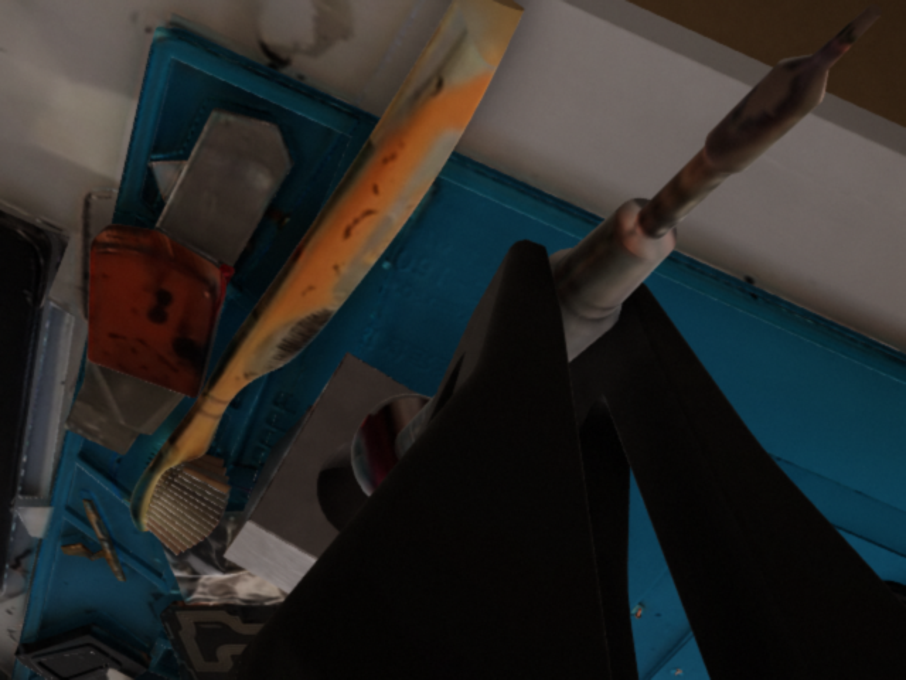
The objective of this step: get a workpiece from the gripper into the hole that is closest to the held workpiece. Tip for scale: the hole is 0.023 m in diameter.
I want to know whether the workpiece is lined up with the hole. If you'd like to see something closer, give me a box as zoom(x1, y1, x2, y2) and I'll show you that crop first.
zoom(190, 290, 540, 640)
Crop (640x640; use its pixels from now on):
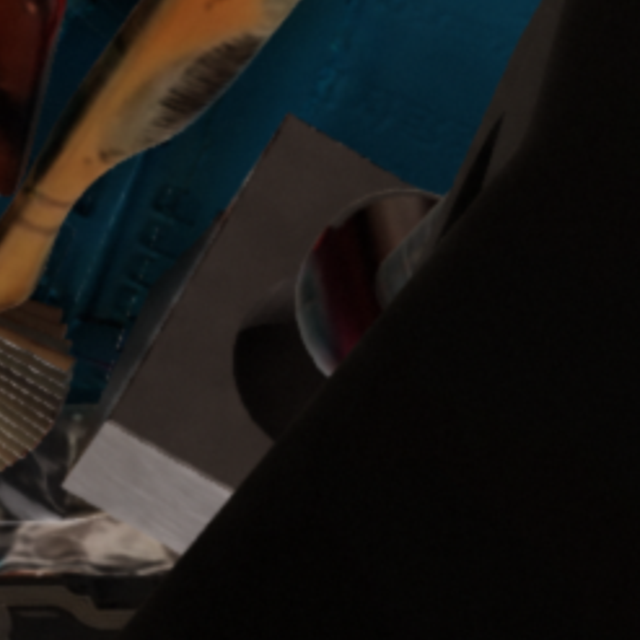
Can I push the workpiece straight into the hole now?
No. Shift the workpiece 5 mm right and 5 mm up in the image. Then slide it straight in.
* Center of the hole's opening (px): x=327, y=363
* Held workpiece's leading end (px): x=395, y=307
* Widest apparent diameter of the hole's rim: 191 px
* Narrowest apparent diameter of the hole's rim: 184 px
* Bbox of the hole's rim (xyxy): [233, 270, 419, 458]
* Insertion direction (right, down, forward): [-0.29, 0.32, 0.90]
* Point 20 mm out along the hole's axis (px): x=366, y=328
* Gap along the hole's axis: 52 mm
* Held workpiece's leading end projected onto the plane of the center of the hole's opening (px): x=286, y=403
